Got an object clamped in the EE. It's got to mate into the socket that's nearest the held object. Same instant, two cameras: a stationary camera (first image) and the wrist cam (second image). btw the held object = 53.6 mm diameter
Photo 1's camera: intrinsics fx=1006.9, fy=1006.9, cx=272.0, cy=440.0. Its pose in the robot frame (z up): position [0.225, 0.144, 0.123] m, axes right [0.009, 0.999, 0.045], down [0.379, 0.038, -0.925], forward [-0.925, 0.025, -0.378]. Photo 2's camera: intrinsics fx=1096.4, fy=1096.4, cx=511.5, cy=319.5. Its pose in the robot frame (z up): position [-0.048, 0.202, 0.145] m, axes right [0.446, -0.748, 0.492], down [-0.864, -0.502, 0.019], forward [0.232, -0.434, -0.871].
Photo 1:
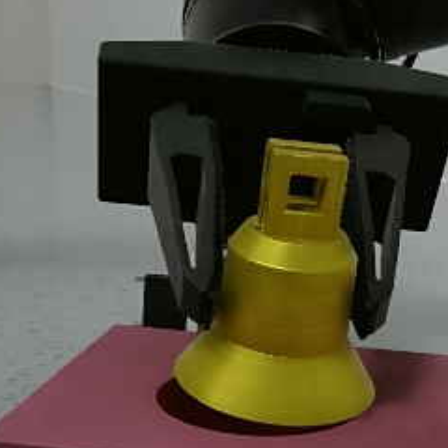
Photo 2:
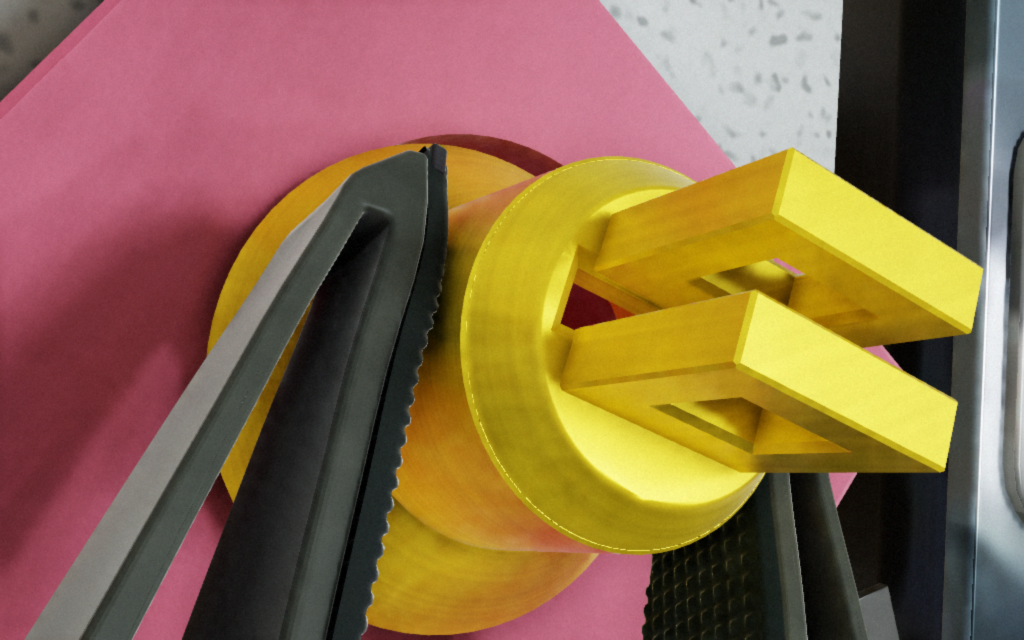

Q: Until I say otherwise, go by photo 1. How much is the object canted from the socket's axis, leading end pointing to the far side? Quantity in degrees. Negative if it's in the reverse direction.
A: +7
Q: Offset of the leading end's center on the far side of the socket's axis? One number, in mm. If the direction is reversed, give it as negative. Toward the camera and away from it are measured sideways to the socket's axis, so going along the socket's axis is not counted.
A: +3.5
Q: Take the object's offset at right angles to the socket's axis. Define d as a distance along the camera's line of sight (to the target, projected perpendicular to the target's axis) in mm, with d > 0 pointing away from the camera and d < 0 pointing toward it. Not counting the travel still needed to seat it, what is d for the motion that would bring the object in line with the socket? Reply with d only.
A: -3.5
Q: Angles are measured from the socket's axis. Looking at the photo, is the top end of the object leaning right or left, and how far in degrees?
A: Right, 5°
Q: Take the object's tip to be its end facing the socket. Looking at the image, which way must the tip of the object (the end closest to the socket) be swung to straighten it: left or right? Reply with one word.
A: right
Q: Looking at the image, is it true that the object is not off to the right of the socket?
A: No
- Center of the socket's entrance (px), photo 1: (259, 397)
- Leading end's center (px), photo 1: (274, 377)
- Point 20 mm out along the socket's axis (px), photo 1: (262, 324)
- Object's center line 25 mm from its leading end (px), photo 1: (287, 289)
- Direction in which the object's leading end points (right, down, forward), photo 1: [-0.13, 0.87, 0.48]
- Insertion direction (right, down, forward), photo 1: [-0.04, 0.92, 0.38]
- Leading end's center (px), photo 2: (451, 382)
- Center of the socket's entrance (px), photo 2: (474, 370)
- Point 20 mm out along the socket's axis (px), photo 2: (566, 382)
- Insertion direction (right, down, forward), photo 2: [-0.49, -0.02, 0.87]
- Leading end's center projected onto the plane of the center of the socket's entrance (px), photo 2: (433, 380)
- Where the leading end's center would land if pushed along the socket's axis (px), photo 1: (274, 393)
